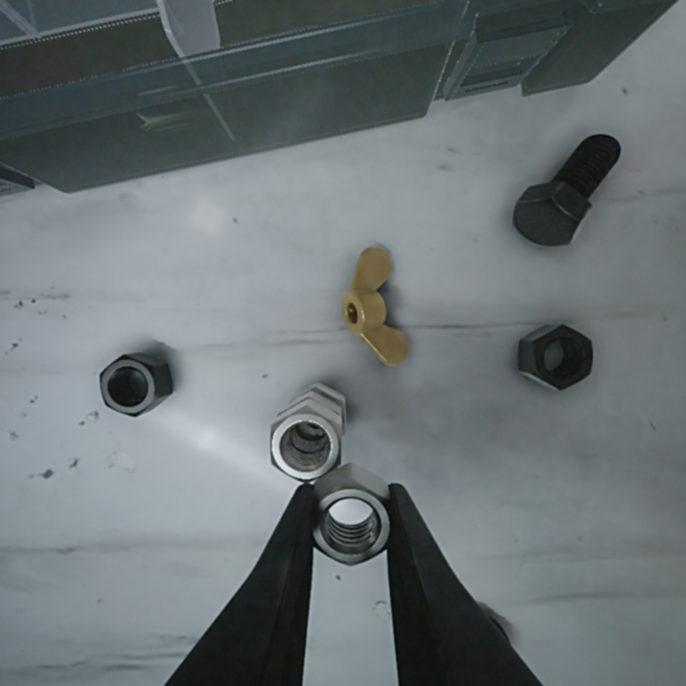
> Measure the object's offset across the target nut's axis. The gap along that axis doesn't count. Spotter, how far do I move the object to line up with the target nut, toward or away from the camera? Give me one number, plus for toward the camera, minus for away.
+13 mm

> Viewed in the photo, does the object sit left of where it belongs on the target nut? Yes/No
No

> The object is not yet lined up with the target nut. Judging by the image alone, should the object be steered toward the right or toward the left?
Toward the left

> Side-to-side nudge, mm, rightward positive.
-17 mm
